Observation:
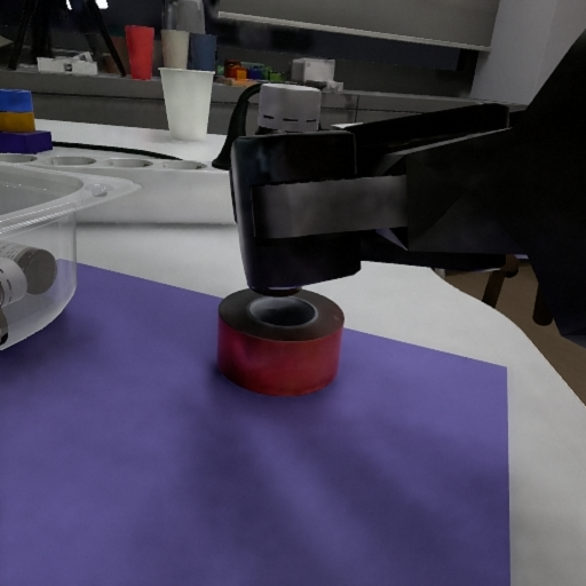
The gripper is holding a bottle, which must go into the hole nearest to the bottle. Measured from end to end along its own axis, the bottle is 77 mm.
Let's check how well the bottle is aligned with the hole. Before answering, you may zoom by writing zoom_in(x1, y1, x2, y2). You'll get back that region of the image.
zoom_in(140, 40, 450, 350)
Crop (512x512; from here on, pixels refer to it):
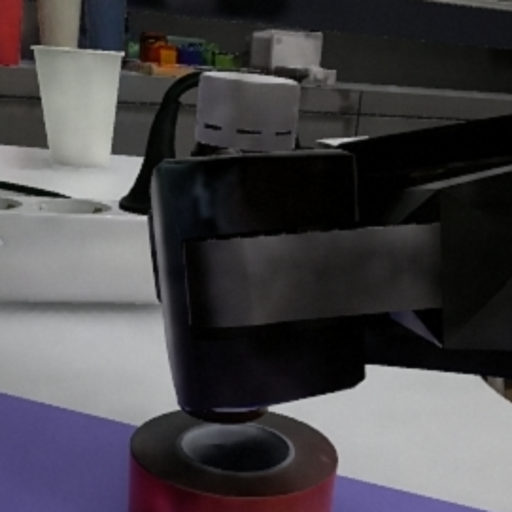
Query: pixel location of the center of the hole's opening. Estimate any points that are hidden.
(236, 446)
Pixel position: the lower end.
(222, 405)
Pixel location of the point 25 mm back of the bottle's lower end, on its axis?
(230, 311)
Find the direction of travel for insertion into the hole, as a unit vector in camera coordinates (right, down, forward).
[-0.08, 0.91, 0.40]
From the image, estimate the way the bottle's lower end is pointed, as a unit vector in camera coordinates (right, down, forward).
[-0.09, 0.89, 0.44]
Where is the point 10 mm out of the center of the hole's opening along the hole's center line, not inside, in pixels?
(239, 409)
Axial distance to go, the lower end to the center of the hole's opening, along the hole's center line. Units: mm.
8 mm
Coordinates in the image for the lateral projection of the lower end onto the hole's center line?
(239, 415)
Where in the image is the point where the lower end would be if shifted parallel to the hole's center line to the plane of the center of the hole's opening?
(220, 435)
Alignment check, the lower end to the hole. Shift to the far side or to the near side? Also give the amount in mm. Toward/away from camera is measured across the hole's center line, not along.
6 mm to the near side
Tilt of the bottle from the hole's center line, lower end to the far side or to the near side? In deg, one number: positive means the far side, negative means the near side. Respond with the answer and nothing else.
+3
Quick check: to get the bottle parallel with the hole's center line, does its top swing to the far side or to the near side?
Far side
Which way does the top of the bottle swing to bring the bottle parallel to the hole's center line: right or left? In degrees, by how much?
1° left
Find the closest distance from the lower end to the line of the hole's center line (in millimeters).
7
